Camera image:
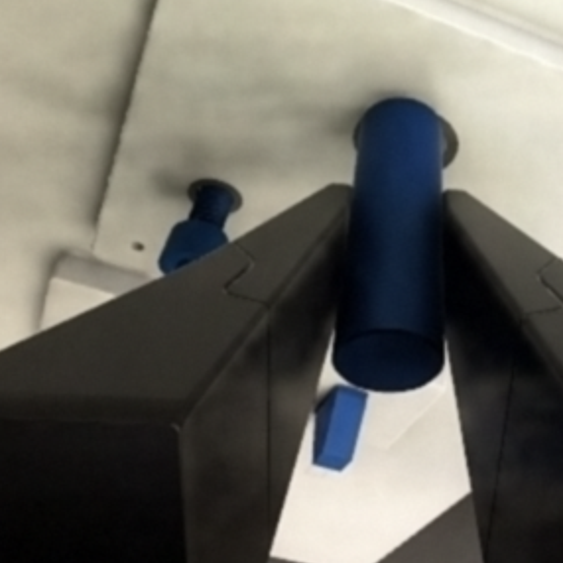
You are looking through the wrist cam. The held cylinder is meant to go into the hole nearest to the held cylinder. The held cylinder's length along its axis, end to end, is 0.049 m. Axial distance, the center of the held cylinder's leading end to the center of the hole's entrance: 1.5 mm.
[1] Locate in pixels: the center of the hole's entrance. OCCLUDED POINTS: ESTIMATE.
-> (405, 143)
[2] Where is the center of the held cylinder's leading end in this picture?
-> (401, 126)
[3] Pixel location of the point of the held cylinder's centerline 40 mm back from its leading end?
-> (391, 307)
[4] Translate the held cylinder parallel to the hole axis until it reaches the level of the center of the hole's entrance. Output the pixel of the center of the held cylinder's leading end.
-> (401, 121)
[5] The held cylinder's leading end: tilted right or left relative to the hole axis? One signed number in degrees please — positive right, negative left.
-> -3
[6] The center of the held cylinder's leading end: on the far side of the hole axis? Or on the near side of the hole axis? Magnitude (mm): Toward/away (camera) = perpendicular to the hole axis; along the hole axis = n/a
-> near side, 6.3 mm
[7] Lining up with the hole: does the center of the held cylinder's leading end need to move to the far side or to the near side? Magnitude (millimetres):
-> far side, 6.3 mm
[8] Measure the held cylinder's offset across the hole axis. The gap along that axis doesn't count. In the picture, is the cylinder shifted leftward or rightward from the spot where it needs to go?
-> It's shifted leftward.
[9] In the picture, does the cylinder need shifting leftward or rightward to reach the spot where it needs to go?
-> It needs shifting rightward.
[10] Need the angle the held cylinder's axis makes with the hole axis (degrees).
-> 4 degrees
